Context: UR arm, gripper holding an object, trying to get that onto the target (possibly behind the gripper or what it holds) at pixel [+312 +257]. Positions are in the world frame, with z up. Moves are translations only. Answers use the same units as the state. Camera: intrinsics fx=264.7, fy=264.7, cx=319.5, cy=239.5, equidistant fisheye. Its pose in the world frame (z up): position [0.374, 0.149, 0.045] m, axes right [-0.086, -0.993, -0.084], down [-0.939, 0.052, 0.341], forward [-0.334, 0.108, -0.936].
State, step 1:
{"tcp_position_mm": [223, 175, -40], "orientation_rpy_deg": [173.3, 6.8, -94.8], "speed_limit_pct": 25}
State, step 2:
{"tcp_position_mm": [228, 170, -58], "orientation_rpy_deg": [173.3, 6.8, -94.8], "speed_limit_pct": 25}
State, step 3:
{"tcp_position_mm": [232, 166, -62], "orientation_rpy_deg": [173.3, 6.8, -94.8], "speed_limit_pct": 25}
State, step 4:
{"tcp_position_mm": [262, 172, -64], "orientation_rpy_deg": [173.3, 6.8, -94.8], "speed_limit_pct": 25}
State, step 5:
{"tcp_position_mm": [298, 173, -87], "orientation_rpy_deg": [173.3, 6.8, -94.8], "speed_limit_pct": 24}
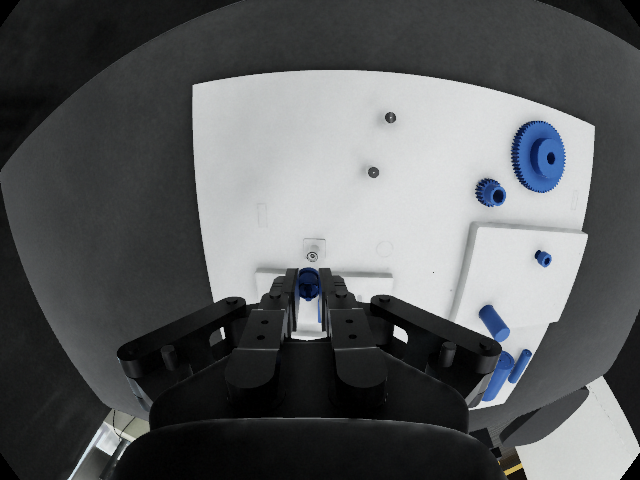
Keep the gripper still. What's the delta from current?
[0, 0, 0]
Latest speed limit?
24%
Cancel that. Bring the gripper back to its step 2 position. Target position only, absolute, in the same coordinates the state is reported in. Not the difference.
[228, 170, -58]
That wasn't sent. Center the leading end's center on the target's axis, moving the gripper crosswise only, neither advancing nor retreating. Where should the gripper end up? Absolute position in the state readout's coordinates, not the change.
[295, 175, -87]
